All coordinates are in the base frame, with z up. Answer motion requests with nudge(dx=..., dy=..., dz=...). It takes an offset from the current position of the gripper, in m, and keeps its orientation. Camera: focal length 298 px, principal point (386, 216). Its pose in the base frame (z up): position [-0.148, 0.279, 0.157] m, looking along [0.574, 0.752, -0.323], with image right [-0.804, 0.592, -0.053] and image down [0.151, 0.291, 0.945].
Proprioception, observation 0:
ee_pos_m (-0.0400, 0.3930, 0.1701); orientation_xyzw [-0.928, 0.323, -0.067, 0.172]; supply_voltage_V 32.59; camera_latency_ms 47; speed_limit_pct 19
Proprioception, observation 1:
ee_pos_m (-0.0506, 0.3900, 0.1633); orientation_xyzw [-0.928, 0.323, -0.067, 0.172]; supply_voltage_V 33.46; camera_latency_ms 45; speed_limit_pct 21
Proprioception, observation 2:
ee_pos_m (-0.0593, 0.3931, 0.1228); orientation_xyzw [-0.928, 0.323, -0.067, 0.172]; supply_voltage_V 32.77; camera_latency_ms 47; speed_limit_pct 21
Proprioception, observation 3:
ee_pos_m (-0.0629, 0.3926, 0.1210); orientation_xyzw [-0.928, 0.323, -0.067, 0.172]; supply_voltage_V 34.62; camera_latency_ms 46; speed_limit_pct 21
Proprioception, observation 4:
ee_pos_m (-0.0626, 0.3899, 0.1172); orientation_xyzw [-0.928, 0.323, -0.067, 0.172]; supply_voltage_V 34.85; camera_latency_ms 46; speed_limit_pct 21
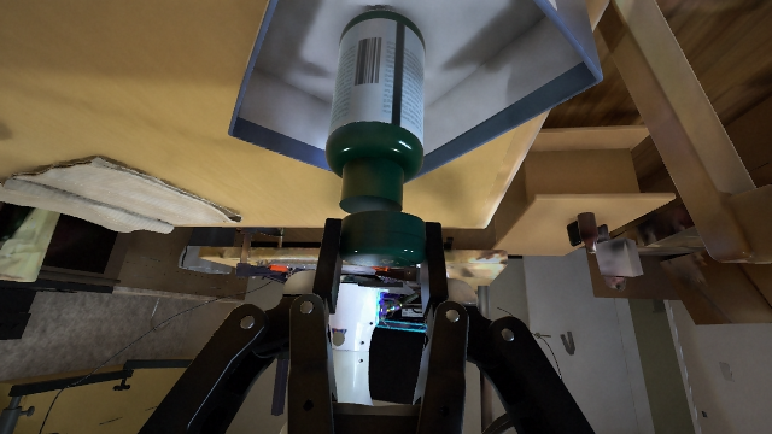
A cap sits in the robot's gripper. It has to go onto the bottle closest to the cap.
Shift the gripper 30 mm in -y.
nudge(dx=0.0000, dy=-0.0300, dz=0.0000)
